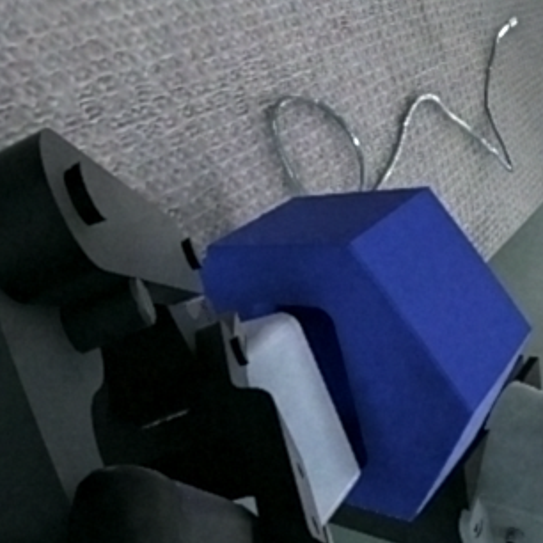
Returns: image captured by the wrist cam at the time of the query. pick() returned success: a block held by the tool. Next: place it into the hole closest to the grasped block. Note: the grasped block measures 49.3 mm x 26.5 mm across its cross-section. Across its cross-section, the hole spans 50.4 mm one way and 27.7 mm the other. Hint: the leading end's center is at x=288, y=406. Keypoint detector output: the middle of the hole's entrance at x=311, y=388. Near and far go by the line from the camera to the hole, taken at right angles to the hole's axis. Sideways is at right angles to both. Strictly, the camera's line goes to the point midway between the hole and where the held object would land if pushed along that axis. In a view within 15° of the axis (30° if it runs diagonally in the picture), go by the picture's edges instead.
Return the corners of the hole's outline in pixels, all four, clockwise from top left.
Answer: x=248, y=302, x=330, y=307, x=370, y=471, x=295, y=452

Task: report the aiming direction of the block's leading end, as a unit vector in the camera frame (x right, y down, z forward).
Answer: [0.57, -0.36, 0.74]

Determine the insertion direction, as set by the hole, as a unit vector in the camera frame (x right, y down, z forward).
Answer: [0.68, -0.42, 0.60]

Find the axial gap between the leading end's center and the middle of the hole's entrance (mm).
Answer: 11.4

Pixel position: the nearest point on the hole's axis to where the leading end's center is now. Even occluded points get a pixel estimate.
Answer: x=285, y=411

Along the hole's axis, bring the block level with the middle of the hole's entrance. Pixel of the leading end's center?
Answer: x=314, y=383

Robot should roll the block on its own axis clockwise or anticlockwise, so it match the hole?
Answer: clockwise

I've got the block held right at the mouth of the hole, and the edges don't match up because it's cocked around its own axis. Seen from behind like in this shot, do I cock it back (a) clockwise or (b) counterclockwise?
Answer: a

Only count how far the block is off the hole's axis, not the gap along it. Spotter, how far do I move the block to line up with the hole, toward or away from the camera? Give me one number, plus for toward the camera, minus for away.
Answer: -2.6 mm

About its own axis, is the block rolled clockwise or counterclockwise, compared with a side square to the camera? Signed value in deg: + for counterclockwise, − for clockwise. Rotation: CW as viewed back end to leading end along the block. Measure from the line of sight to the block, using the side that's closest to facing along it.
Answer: -29

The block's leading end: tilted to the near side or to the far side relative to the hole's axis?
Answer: far side

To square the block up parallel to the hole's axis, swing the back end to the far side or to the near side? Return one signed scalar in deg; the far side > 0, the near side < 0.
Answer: +10
